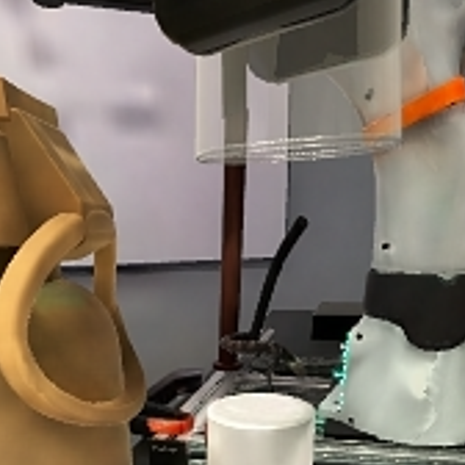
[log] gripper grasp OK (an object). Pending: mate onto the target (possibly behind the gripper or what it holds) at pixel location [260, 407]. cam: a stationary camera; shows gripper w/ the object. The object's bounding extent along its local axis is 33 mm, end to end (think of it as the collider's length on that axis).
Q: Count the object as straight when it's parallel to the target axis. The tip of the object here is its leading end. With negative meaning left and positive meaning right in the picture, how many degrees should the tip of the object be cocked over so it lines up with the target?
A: -2°
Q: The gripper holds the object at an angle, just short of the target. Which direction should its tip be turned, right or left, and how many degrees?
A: Left, 2 degrees
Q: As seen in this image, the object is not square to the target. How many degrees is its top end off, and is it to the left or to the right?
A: 2 degrees, to the left
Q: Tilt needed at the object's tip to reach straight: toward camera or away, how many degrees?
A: Toward, 4°
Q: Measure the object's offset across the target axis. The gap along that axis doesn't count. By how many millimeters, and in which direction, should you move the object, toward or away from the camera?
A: 2.7 mm toward the camera
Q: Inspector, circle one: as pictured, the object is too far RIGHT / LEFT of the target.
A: Right
